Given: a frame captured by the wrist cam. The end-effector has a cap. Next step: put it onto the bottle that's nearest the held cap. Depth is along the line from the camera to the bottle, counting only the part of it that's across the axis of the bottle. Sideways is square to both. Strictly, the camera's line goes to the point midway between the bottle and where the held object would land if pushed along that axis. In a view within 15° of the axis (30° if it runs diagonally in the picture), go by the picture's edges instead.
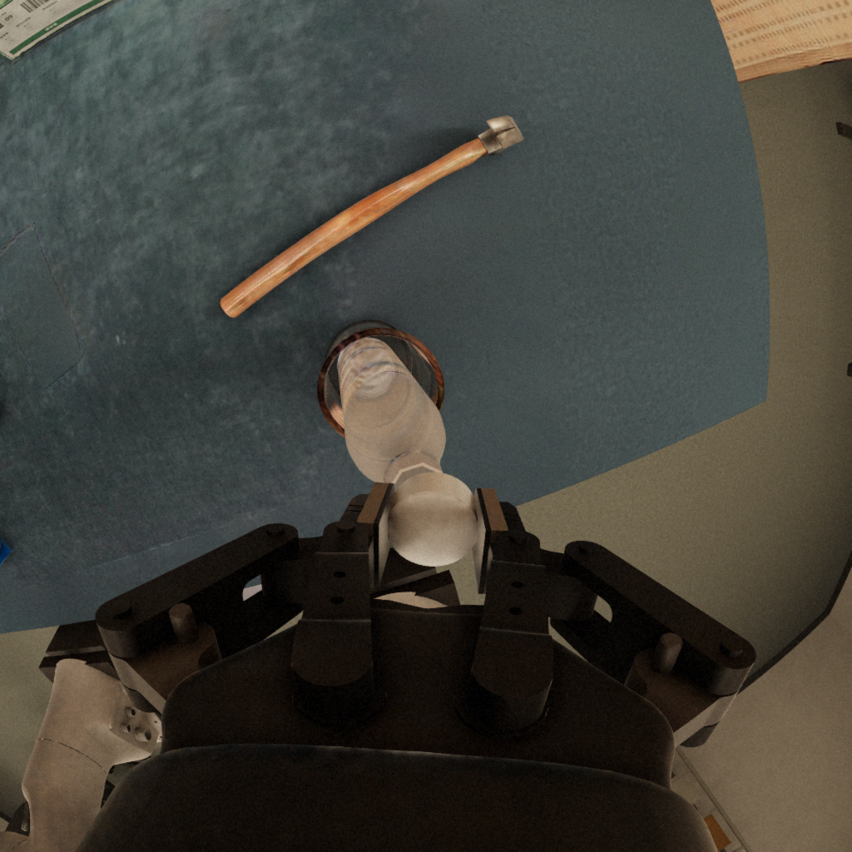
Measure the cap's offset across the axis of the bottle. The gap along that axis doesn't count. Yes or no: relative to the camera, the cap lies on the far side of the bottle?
No
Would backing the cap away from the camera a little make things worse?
No
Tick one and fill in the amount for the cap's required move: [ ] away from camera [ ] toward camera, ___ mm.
Away from camera, 6 mm
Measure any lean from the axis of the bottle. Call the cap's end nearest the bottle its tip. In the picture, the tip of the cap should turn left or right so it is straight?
left
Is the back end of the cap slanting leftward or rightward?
It slants leftward.
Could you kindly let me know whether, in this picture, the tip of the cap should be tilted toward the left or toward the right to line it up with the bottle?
The tip should be tilted toward the left.
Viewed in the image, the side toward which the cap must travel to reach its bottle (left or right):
Left
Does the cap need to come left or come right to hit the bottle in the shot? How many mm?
Left, 2 mm
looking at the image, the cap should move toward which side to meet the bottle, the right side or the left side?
the left side
